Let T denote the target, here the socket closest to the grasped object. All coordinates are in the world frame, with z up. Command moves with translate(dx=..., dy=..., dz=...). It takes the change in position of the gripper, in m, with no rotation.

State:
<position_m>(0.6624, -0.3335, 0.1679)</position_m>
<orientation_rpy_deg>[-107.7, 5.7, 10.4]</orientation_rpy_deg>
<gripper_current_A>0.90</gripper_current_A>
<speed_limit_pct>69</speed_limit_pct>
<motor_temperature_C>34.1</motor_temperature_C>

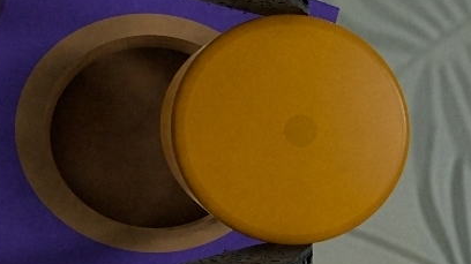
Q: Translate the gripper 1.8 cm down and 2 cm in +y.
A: translate(dx=0.0000, dy=0.0200, dz=-0.0180)
